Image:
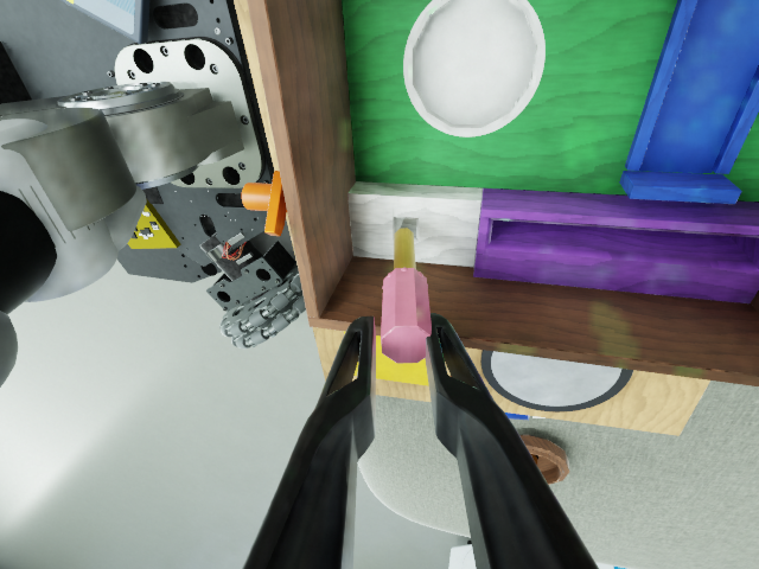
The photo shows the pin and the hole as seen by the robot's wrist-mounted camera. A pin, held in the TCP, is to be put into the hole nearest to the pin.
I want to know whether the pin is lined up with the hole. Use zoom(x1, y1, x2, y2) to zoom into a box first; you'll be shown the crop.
zoom(330, 170, 460, 300)
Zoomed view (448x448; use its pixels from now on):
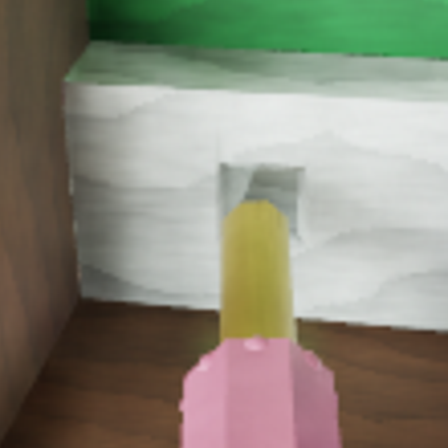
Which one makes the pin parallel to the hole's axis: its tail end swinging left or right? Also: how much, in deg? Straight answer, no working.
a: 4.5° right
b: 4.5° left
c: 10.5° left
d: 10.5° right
c
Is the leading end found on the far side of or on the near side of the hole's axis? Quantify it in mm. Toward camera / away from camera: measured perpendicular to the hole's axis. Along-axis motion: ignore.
3.7 mm to the near side
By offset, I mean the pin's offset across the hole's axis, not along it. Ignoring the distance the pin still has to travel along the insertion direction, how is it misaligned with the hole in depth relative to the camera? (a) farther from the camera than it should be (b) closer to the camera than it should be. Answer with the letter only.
b
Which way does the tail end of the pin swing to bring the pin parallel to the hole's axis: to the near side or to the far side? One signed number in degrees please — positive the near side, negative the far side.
-4.5
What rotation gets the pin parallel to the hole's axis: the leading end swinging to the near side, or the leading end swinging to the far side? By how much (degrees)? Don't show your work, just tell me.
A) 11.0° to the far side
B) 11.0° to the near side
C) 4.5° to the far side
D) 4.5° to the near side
D
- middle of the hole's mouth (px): [262, 205]
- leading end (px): [254, 215]
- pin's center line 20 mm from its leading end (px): [257, 331]
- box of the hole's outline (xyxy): [221, 165, 304, 245]
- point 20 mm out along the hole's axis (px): [221, 312]
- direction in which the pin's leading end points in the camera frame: [0.04, -0.58, 0.82]
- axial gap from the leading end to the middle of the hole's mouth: 8.7 mm
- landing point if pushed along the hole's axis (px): [271, 173]
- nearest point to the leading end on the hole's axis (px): [246, 249]
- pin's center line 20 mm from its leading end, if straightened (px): [209, 332]
